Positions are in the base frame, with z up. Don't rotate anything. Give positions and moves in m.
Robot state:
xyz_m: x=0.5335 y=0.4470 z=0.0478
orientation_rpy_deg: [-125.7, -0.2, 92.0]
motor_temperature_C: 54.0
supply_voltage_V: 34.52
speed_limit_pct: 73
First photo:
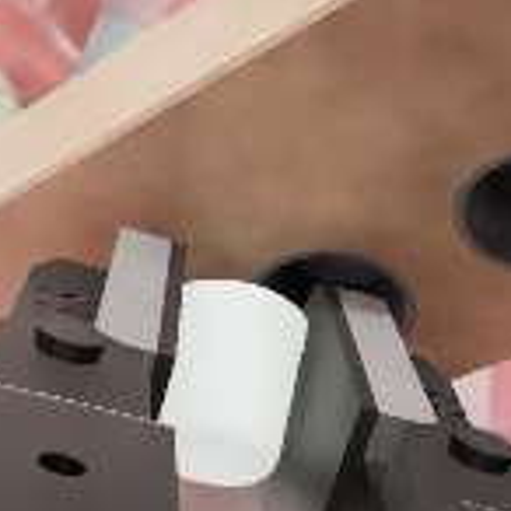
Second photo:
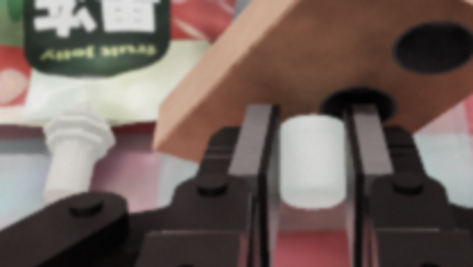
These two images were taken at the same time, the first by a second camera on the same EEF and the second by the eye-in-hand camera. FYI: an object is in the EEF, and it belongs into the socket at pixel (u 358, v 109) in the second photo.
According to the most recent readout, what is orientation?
[-125.7, -0.2, 92.0]
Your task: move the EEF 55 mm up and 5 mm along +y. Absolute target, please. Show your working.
Now at x=0.5335 y=0.4470 z=0.0478
Move by x=0.0000 y=0.0050 z=0.0550
x: 0.5335 + 0.0000 = 0.5335
y: 0.4470 + 0.0050 = 0.4520
z: 0.0478 + 0.0550 = 0.1028
Answer: x=0.5335 y=0.4520 z=0.1028
